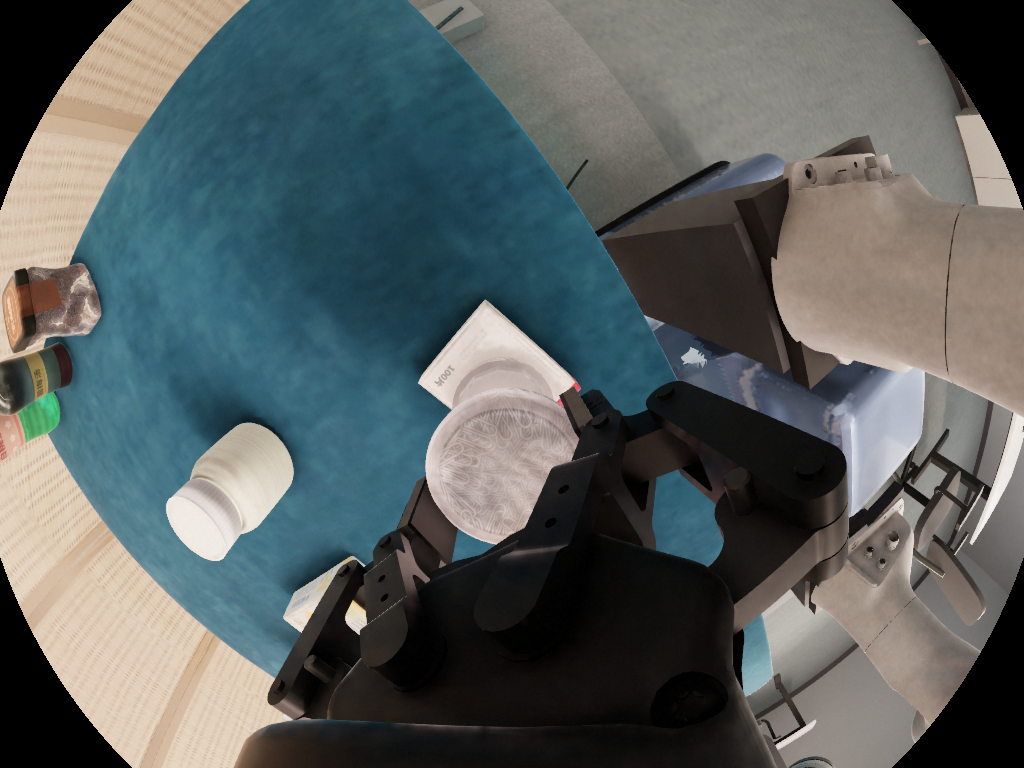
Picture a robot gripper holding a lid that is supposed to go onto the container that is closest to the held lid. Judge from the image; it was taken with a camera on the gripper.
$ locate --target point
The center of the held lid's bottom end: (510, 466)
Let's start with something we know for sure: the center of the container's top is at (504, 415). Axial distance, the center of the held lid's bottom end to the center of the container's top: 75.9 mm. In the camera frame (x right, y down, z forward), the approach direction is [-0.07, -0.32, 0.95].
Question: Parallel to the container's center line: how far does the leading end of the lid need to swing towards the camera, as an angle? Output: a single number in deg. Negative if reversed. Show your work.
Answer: If it were straight, the lid would be seen about 31° from end-on
It's seen about 23° from end-on
Its rear end leans 31 - 23 = 8° towards the camera, so its leading end points away from the camera
So: +8

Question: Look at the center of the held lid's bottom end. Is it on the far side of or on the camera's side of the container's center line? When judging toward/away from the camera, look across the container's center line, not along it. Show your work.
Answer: Leading end at (510, 466), container at (504, 415)
Gap along the axis ≈ 75.9 mm
Pushed straight on, it lands at (501, 397)
Its miss has a component of 17.8 px towards the camera
Scale that way ≈ 1.6 px/mm
Offset = 17.8 / 1.6 = 11.1 mm
So: Camera's side

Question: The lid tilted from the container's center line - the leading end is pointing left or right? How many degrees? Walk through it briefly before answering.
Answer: Leading end at (510, 466)
10 mm back along its center line: (508, 477)
If it were straight, that would be at (511, 480)
The difference has a component of 3.0 px left
At about 2.76 px/mm, that's 3.0 / 2.76 = 1.1 mm
Its rear end leans asin(1.1 / 10) = 6° that way, so its leading end points right
So: Right, 6°

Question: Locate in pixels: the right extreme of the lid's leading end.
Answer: (590, 458)

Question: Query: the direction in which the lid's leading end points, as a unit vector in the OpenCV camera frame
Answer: [0.05, -0.18, 0.98]

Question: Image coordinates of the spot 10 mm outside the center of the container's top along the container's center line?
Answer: (505, 422)

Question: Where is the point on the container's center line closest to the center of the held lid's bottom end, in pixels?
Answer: (513, 489)
